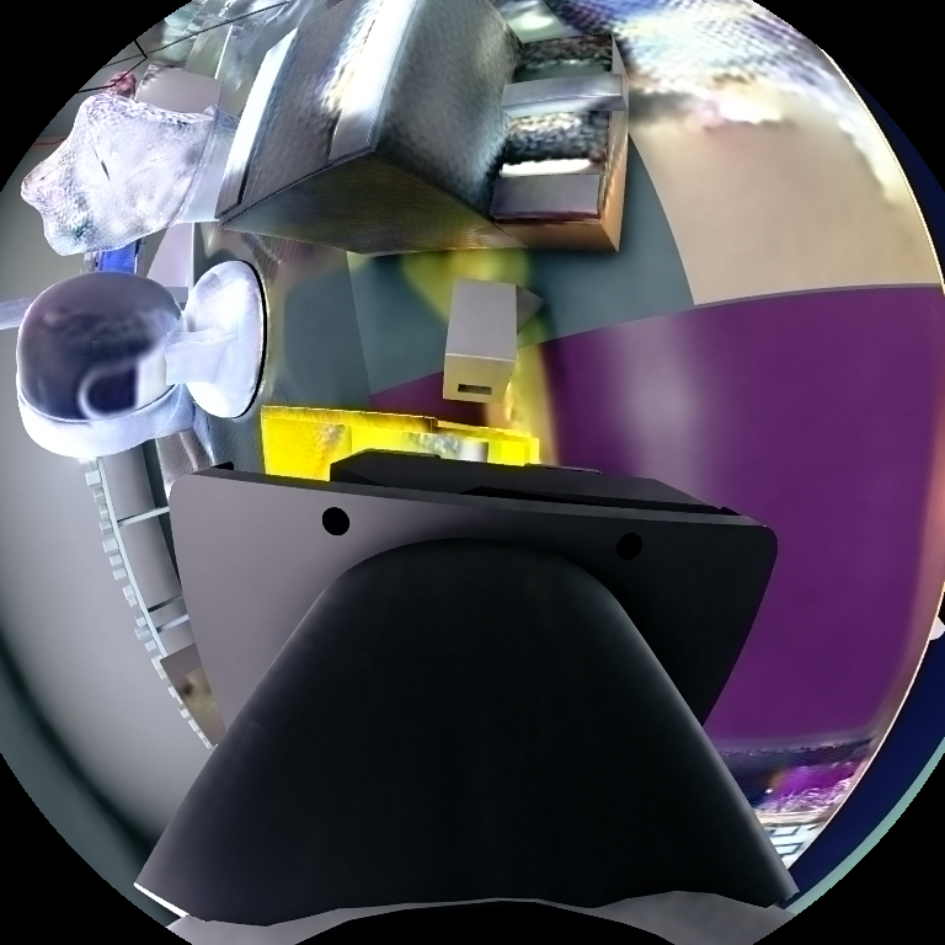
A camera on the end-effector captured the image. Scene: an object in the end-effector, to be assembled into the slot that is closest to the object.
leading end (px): [473, 442]
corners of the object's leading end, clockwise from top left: [457, 439], [489, 442], [488, 445], [458, 442]

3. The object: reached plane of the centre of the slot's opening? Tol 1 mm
no
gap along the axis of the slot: 23 mm
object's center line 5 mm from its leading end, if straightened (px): [472, 453]
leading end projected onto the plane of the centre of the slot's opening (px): [476, 394]
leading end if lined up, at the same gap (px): [472, 438]

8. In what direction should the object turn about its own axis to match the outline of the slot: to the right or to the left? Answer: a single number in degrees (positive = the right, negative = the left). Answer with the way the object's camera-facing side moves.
5

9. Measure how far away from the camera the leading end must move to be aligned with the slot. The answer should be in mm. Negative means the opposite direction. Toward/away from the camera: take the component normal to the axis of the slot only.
-4

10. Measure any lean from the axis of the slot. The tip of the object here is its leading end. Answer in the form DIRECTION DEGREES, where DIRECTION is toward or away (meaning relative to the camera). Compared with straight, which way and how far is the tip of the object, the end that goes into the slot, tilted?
toward 7
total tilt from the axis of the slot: 7 deg
